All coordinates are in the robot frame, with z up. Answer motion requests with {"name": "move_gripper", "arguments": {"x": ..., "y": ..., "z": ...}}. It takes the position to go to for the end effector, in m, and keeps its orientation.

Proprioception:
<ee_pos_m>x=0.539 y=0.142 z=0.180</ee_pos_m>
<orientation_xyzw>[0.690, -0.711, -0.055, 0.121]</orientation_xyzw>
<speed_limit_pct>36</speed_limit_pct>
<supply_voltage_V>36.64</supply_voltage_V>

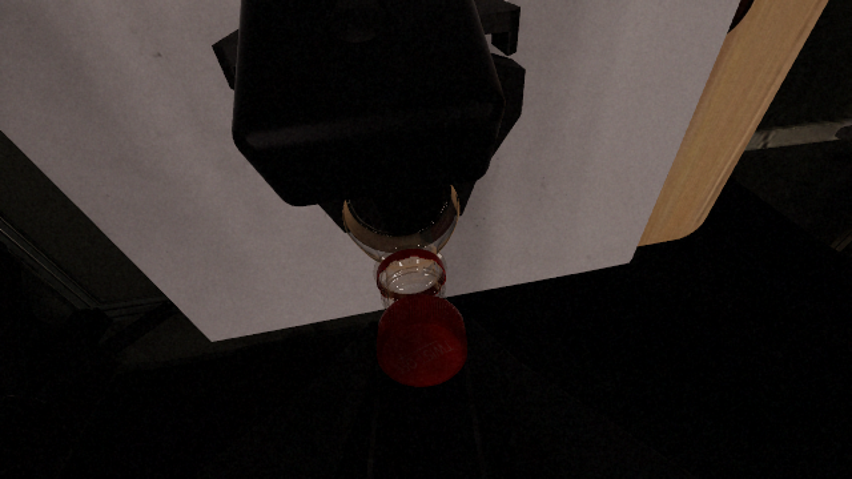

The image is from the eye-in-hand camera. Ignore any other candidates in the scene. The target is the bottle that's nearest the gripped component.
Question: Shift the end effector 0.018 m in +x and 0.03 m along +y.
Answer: {"name": "move_gripper", "arguments": {"x": 0.557, "y": 0.172, "z": 0.180}}
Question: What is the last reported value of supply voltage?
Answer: 36.64 V
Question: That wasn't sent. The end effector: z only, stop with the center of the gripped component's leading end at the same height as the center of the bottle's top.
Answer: {"name": "move_gripper", "arguments": {"x": 0.539, "y": 0.142, "z": 0.161}}
